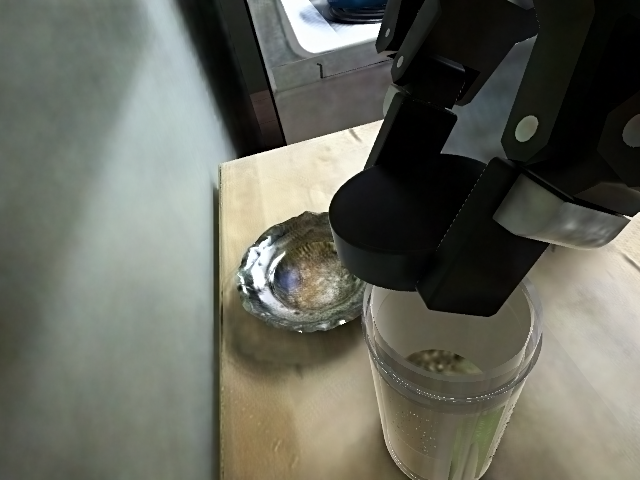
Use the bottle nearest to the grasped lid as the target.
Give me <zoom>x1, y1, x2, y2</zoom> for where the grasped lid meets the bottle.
<zoom>300, 140, 640, 480</zoom>
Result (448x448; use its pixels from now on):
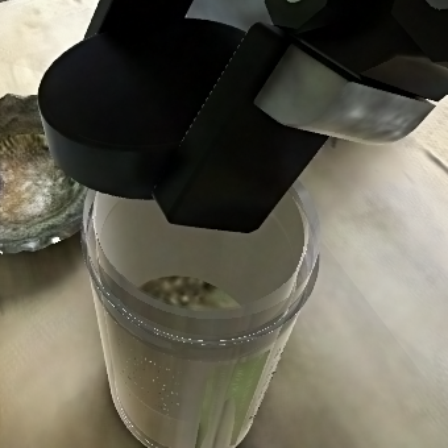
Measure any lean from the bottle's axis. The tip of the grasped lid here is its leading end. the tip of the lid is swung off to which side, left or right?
right
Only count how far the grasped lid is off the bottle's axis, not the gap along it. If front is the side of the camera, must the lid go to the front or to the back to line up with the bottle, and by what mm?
To the front, 21.3 mm.
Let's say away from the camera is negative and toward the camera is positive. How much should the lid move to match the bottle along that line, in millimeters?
+21.3 mm
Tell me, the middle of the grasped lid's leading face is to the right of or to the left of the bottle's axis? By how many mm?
8.9 mm left
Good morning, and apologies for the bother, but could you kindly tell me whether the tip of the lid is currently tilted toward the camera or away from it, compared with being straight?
Toward
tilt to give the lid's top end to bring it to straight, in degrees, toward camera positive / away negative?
+5°
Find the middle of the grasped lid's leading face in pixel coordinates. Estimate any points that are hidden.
x=154, y=119
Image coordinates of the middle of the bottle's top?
x=194, y=211
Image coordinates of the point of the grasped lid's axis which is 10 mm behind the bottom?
x=150, y=83
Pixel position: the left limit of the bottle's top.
x=83, y=203
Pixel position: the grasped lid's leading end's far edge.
x=160, y=59
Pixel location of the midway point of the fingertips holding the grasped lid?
x=142, y=145
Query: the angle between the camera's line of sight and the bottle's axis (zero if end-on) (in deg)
36
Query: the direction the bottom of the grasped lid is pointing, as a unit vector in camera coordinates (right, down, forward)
[0.24, 0.76, 0.60]
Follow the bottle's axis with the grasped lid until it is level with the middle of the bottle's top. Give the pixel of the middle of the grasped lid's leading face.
x=154, y=135
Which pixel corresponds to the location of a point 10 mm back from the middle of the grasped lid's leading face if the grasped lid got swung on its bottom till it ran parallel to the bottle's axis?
x=154, y=86
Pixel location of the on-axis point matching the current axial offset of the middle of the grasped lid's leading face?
x=196, y=195
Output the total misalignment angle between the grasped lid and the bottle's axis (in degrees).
7
